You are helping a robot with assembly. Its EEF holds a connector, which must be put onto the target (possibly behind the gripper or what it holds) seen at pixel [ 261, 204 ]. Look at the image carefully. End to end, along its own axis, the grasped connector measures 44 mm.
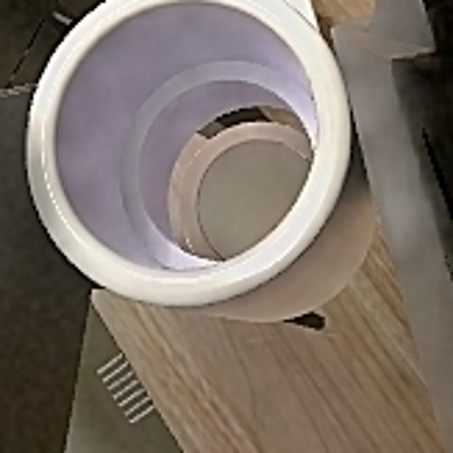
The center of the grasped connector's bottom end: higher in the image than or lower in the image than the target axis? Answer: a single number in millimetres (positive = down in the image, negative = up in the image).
+0.2
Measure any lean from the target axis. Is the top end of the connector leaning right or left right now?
Left
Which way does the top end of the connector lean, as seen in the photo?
Left
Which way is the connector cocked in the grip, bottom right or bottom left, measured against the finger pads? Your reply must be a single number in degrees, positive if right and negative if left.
0
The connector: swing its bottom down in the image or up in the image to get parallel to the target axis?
Up
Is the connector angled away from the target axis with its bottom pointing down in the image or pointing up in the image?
Down
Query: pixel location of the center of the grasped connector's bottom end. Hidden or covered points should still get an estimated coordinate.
(258, 198)
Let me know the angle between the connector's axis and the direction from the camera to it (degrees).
14 deg
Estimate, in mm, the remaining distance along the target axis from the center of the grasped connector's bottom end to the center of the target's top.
Can't tell exactly when looking along the axis: probably 0 to 15 mm. A side view would help.
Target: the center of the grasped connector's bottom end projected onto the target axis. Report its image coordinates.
(256, 197)
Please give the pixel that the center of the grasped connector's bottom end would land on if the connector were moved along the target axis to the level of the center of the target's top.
(263, 205)
